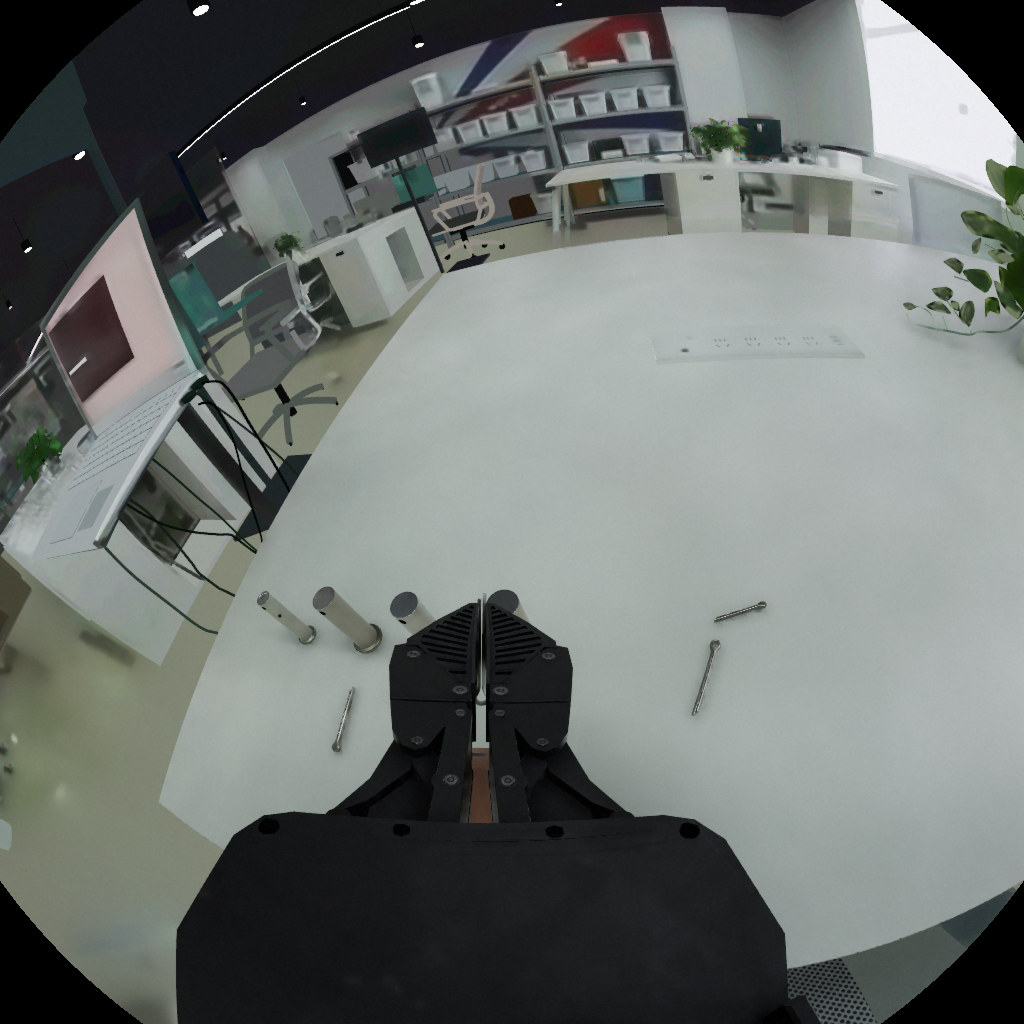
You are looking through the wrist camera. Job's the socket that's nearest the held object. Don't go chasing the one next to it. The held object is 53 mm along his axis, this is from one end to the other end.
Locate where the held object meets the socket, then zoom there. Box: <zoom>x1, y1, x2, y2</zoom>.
<zoom>390, 650, 570, 830</zoom>
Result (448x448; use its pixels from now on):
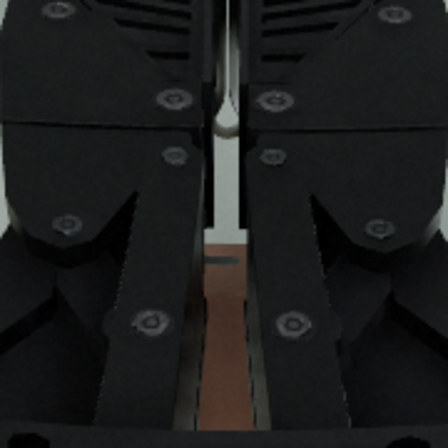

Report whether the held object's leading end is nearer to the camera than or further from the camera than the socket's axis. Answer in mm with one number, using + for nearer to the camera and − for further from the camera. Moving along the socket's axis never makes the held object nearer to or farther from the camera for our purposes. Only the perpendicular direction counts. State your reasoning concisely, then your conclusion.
Leading end at (227, 138), socket at (212, 260)
Gap along the axis ≈ 24.8 mm
Pushed straight in, it lands at (227, 261)
Its miss has a component of 0.8 px nearer to the camera
Scale that way ≈ 1.57 px/mm
Offset = 0.8 / 1.57 = 0.5 mm
=> +0.5

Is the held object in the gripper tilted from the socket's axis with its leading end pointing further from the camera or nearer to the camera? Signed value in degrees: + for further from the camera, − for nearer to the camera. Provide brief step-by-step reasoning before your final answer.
If it were straight, the held object would be seen about 78° from end-on
It's seen about 75° from end-on
Its back end leans 78 - 75 = 3° nearer to the camera, so its leading end points further from the camera
=> +3
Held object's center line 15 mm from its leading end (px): (227, 62)
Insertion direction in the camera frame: [-0.01, 0.97, -0.24]
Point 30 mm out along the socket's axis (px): (212, 111)
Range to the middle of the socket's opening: 21.5 cm
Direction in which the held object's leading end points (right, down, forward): [-0.01, 0.98, -0.18]
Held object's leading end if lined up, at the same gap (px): (212, 138)
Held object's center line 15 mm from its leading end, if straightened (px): (228, 61)
